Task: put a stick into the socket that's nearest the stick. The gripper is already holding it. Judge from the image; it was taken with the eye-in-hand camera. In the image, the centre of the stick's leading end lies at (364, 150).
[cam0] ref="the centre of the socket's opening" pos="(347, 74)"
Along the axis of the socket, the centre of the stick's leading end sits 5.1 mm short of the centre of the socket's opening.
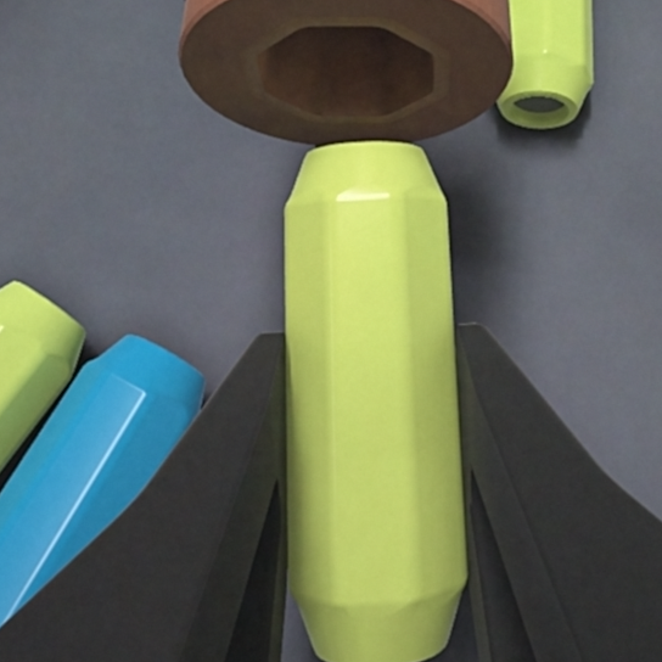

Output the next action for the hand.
Tilt the stick's tail end 4° left and 17° closer to the camera, pivoting on its leading end. Shift the stick 2.2 mm left and 8.8 mm closer to the camera. Then push it straight in.
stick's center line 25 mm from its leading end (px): (372, 375)
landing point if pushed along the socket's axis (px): (365, 112)
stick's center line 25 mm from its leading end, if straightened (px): (359, 369)
